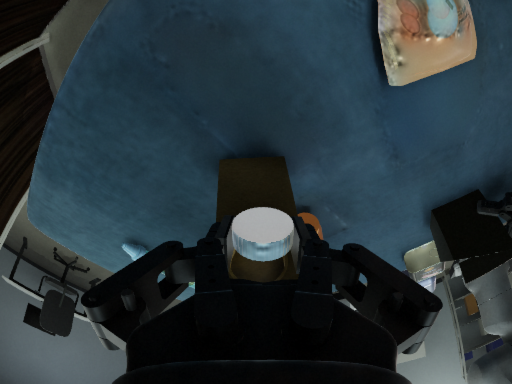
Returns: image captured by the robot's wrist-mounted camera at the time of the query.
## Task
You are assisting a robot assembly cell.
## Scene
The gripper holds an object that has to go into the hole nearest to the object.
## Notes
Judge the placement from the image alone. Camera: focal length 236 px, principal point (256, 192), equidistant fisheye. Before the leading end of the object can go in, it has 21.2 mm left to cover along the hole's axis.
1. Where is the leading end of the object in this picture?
(262, 240)
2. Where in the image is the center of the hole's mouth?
(257, 259)
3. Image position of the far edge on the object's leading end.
(262, 223)
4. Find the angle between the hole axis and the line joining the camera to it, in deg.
25
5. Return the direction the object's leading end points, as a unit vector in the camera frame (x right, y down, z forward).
[0.00, 0.88, 0.47]
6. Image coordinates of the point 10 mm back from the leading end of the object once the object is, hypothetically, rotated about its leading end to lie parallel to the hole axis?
(262, 232)
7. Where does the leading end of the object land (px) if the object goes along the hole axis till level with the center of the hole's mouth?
(262, 254)
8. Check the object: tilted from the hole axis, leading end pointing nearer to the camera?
yes
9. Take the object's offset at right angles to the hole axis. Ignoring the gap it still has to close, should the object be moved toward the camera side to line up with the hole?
Yes
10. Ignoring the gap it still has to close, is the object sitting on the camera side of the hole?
No
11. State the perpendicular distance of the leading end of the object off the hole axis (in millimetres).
5.5
